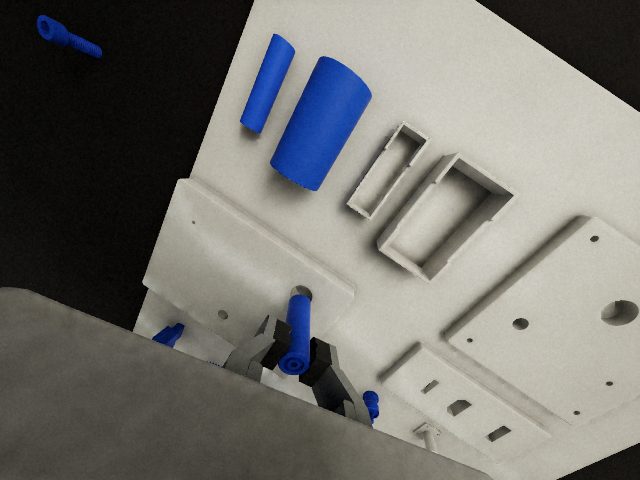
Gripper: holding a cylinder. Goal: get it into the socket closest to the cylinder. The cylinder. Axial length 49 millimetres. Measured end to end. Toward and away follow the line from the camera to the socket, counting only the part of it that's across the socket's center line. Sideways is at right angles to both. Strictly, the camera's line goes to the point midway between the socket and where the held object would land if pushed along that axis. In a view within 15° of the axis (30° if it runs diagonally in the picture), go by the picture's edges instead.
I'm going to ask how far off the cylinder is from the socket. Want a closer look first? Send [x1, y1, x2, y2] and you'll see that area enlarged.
[210, 250, 350, 390]
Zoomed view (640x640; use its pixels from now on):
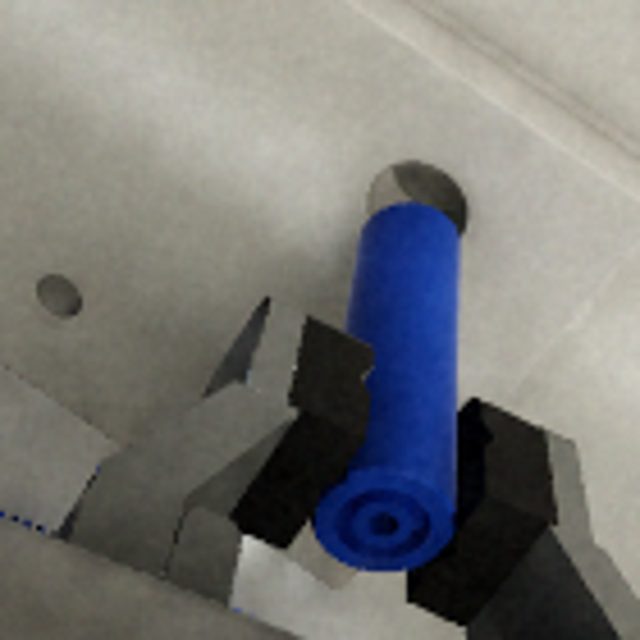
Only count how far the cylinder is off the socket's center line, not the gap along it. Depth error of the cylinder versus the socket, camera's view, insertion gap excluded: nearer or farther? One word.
farther
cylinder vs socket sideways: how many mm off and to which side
1 mm, right
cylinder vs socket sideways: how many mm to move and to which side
1 mm, left
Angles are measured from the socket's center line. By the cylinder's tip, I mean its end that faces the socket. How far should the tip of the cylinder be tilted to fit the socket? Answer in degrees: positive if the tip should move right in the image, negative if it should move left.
+13°
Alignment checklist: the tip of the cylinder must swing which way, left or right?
right
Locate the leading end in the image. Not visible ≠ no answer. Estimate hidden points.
[409, 243]
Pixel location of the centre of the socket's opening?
[416, 209]
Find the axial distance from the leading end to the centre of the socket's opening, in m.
0.005 m
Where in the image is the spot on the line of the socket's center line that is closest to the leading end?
[408, 225]
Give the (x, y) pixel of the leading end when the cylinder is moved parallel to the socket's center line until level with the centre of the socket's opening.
[417, 227]
